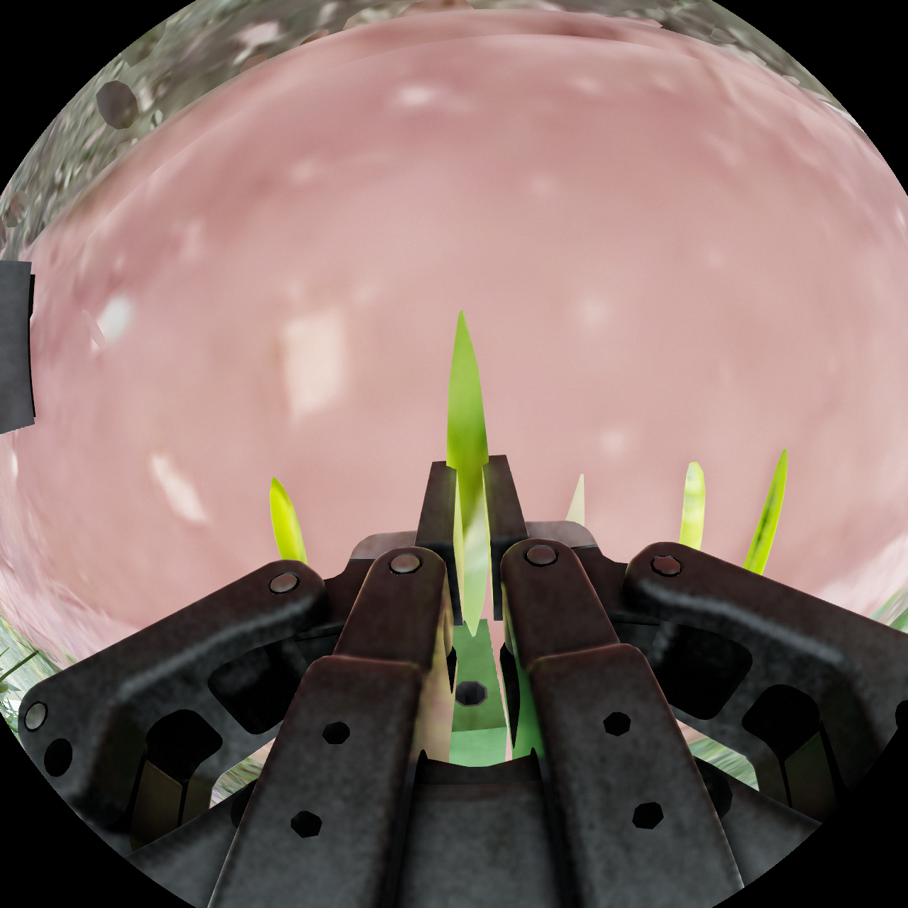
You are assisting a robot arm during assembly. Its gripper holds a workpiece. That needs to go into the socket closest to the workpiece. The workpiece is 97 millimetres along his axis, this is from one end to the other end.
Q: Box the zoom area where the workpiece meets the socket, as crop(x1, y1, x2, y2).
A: crop(320, 560, 560, 800)
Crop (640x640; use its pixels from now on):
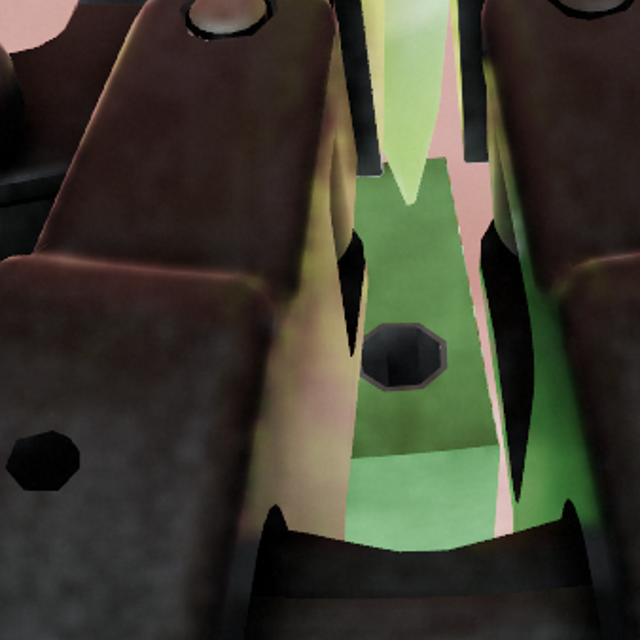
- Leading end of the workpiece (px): [409, 203]
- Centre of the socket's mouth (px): [399, 356]
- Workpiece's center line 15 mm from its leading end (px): [407, 113]
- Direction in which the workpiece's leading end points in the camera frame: [0.05, 0.96, 0.28]
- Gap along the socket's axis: 27.4 mm
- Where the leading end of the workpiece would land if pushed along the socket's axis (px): [416, 336]
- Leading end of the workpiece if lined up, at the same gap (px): [390, 223]
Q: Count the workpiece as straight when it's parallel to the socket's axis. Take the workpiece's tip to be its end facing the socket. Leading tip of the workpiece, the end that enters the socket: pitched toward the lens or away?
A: Away
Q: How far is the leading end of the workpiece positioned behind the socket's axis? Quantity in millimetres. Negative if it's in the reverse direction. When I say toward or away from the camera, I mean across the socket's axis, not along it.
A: 3.4
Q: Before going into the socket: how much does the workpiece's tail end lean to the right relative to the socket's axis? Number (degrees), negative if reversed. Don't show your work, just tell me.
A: 0.8
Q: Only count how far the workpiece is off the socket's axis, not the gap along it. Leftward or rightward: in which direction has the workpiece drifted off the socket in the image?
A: Rightward
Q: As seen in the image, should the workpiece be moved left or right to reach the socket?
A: Left
